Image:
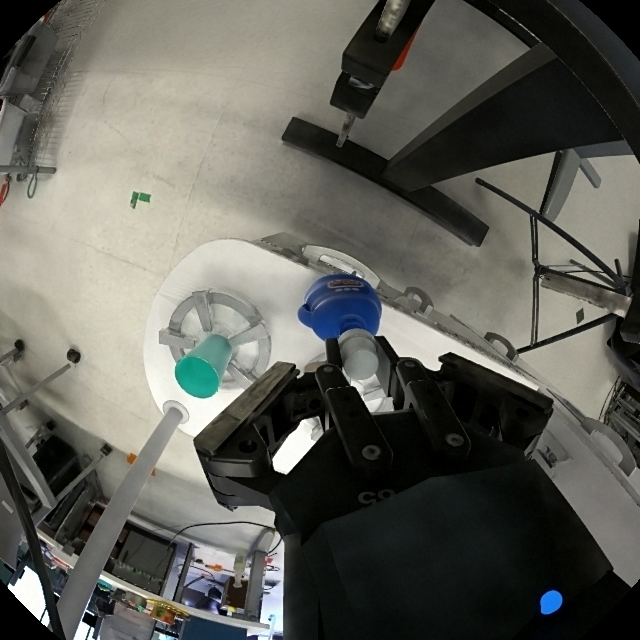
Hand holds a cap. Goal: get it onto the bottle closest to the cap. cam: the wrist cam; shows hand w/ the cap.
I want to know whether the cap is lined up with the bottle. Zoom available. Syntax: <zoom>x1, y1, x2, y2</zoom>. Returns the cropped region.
<zoom>300, 270, 410, 380</zoom>
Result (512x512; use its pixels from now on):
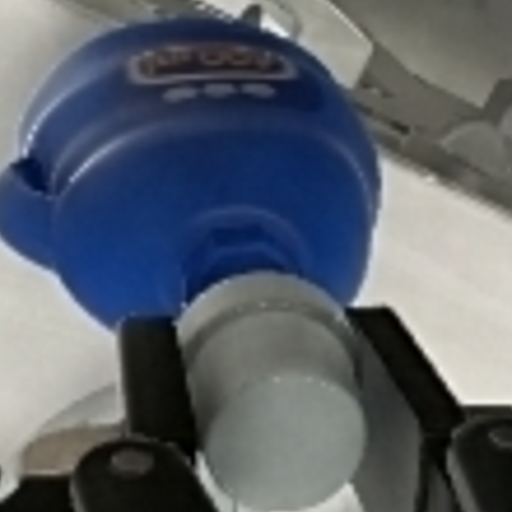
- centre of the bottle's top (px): (245, 300)
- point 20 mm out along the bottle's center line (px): (261, 354)
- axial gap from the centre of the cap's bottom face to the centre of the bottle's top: 33 mm
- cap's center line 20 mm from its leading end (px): (281, 431)
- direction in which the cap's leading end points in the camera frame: [-0.01, -0.34, 0.94]
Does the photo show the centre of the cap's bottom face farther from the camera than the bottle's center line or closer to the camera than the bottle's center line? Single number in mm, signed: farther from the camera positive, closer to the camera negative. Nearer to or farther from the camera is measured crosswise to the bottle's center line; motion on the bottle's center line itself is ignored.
-6
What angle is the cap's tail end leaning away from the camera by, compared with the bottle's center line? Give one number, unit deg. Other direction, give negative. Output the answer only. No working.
0
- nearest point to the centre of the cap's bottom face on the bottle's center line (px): (273, 396)
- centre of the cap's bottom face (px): (259, 359)
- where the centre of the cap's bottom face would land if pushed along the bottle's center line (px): (232, 267)
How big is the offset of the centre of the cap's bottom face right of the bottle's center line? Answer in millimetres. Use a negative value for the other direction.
0
